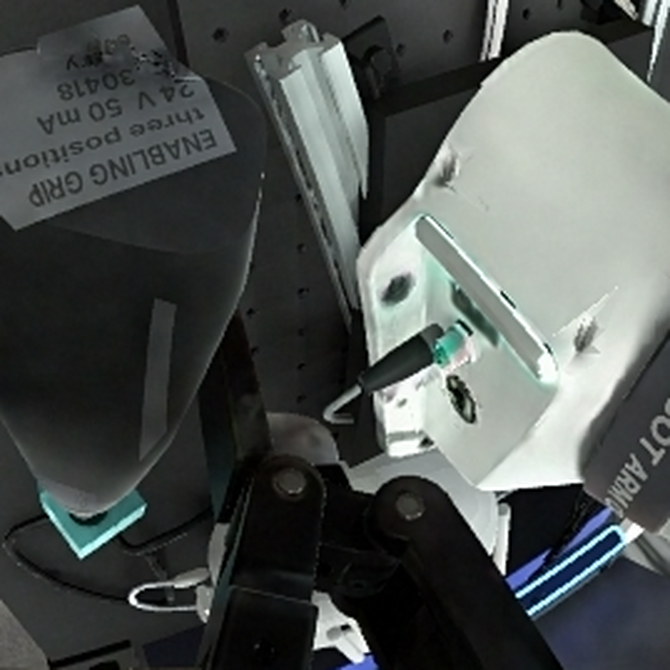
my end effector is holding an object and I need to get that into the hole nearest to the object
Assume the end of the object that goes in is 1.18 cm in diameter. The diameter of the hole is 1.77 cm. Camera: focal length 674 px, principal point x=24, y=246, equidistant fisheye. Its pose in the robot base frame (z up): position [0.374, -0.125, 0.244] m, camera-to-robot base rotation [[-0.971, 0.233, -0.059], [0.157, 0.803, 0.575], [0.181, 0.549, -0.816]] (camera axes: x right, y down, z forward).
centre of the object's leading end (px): x=83, y=507
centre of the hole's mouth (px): x=87, y=506
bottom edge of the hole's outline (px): x=88, y=526
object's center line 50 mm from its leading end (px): x=86, y=475
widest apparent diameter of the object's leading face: 25 px
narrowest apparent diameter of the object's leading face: 24 px
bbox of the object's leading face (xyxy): [71, 495, 96, 519]
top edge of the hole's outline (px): x=87, y=486
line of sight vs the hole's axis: 11°
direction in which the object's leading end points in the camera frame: [0.06, 0.57, 0.82]
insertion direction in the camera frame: [0.08, 0.55, 0.83]
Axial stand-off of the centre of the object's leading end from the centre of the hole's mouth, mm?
Hard to tell from nearly end-on: roughly 0 to 22 mm. A side view would settle it.
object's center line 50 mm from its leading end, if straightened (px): x=83, y=479
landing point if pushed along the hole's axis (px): x=83, y=511
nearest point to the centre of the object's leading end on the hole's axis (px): x=88, y=501
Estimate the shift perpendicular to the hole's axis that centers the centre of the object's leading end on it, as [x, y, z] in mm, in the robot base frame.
[-2.3, -0.7, -1.7]
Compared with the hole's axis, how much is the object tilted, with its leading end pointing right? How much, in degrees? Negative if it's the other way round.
-1
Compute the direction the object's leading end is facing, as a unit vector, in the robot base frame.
[0.02, 0.94, -0.35]
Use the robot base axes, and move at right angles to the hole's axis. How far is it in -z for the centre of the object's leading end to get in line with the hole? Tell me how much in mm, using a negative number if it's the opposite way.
1.7
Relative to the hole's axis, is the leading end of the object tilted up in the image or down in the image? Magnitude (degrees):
down, 1°
